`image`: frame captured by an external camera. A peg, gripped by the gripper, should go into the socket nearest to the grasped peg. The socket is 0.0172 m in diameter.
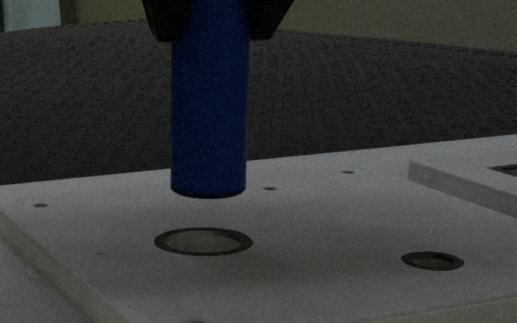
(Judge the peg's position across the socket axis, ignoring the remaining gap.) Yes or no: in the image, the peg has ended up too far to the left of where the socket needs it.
No
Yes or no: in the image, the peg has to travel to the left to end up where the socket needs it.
Yes
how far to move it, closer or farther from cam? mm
farther, 3.0 mm
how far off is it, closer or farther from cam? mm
closer, 3.0 mm
